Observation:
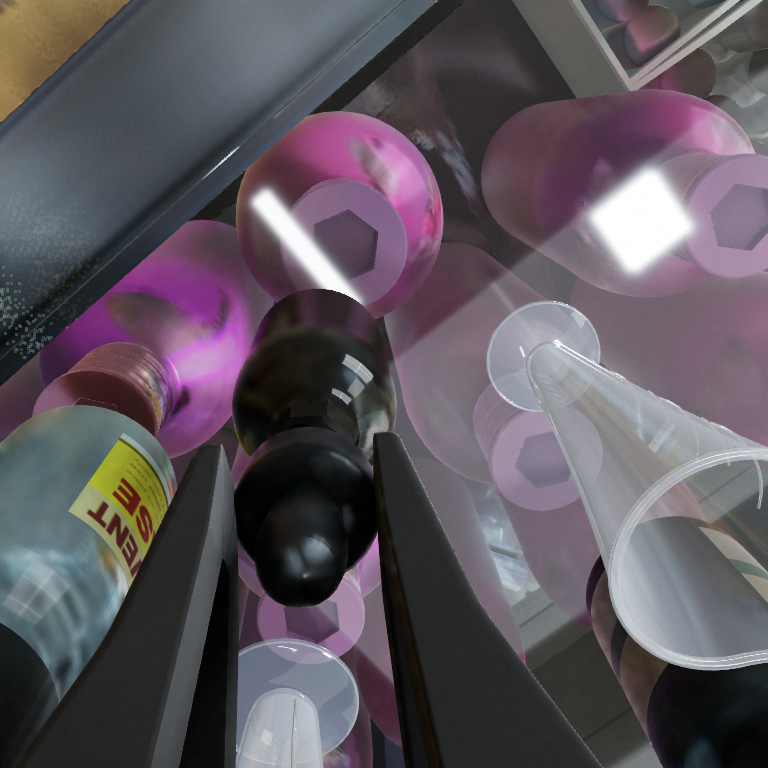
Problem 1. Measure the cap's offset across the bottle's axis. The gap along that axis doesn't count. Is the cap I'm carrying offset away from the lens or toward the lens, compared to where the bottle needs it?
It's offset toward the lens.

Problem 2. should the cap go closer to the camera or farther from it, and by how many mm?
farther from the camera, 1.6 mm

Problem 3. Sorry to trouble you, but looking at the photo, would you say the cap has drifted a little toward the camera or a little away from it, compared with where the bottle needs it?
toward

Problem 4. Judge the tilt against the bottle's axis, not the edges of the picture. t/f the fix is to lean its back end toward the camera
false

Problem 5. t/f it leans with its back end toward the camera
true
